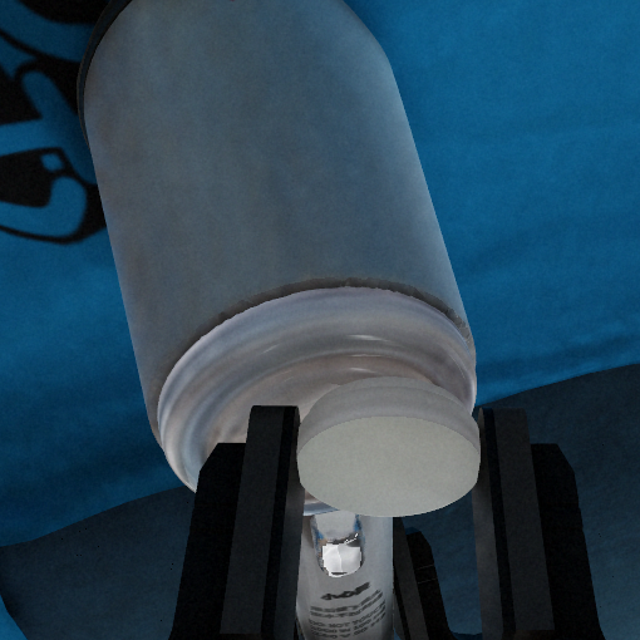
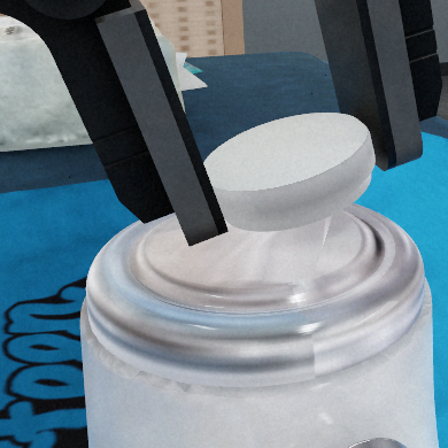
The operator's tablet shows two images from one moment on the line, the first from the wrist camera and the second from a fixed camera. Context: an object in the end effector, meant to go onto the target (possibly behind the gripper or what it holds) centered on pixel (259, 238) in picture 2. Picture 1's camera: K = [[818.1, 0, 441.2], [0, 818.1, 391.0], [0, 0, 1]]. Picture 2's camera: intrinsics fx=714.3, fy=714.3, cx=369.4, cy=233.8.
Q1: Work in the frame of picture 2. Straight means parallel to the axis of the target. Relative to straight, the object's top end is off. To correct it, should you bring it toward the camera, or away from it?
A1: away
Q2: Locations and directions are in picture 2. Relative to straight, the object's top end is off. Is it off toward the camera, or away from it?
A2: toward
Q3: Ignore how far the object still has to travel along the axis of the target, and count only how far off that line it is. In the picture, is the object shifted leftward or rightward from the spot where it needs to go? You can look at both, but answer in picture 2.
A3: It's shifted rightward.
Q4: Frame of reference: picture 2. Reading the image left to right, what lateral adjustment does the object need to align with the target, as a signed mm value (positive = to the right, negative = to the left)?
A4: -6.6 mm
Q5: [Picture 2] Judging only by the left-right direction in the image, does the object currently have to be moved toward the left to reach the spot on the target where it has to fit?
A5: Yes
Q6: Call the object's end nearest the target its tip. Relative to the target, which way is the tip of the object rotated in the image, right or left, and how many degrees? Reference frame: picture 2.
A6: Right, 14 degrees
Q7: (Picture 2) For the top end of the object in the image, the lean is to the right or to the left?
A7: left
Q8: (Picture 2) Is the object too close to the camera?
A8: No.
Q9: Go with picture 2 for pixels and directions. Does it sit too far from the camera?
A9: Yes.
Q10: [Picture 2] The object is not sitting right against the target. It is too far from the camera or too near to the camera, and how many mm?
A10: Too far from the camera, by 9.7 mm.
